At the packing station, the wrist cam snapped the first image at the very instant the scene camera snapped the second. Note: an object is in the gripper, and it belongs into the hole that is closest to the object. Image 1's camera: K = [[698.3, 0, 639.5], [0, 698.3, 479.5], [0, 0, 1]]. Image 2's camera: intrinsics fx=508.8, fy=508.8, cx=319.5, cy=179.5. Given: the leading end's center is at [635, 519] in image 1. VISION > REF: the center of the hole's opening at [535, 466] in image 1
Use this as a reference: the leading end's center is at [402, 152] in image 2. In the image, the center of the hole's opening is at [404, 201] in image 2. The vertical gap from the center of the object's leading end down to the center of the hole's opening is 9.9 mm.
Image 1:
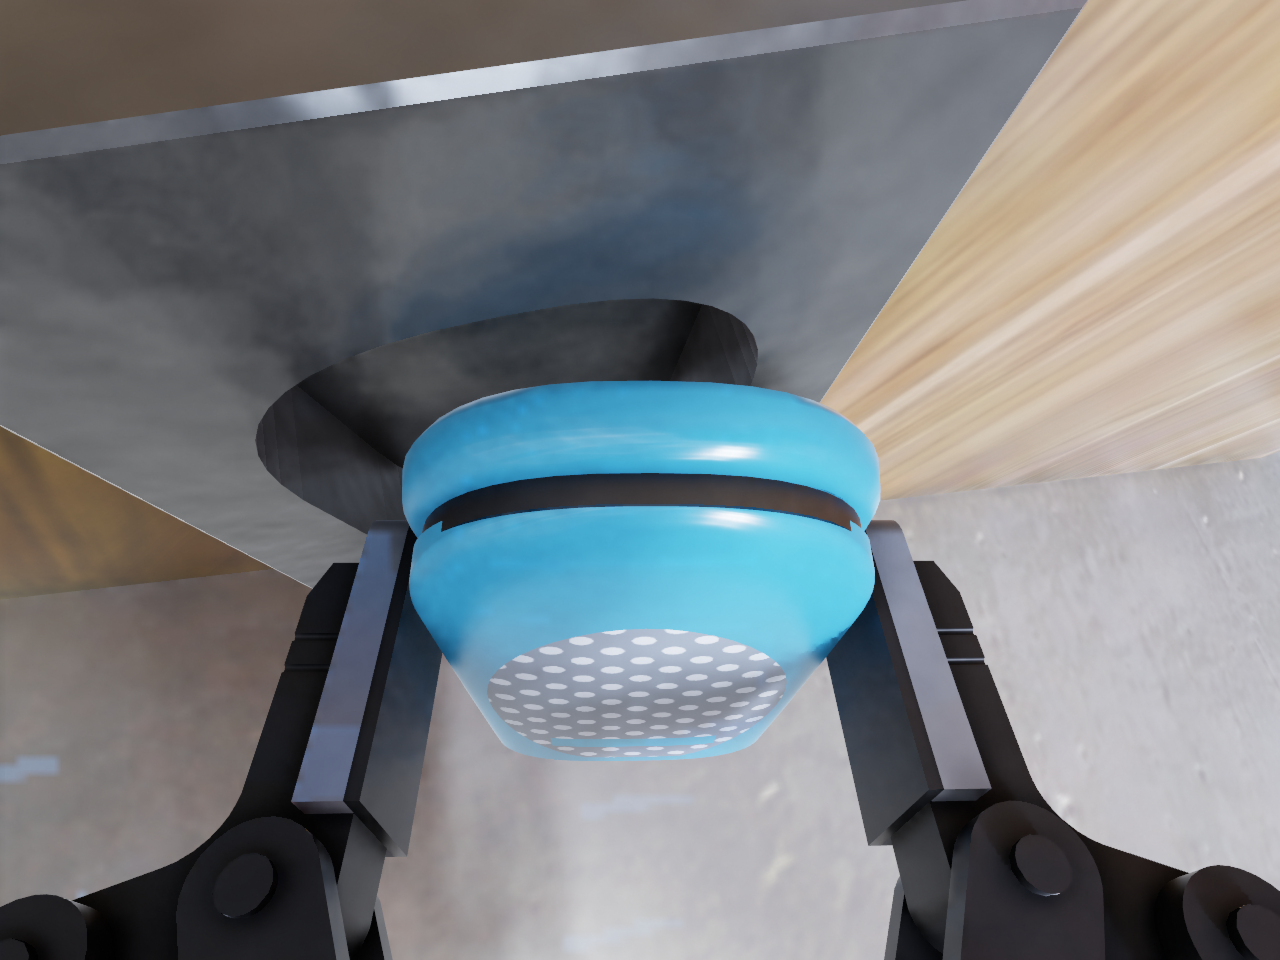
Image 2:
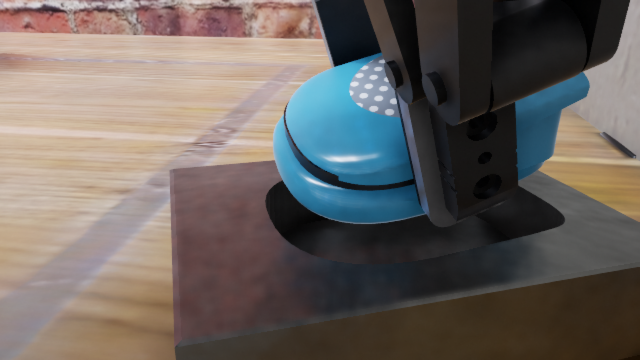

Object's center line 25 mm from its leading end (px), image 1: [638, 696]
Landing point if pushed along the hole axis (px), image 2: [400, 184]
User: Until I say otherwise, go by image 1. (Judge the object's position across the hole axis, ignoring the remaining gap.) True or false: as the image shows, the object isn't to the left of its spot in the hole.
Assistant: True
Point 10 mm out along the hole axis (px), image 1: [551, 532]
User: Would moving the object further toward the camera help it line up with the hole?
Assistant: Yes
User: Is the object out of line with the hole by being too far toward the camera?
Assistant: No
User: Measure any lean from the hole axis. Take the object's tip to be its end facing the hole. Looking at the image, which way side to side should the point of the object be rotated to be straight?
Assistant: Left
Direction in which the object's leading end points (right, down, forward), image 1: [-0.02, -0.90, 0.45]
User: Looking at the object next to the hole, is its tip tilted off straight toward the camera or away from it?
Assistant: Its tip is tilted off away from the camera.
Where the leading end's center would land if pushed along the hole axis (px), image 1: [618, 458]
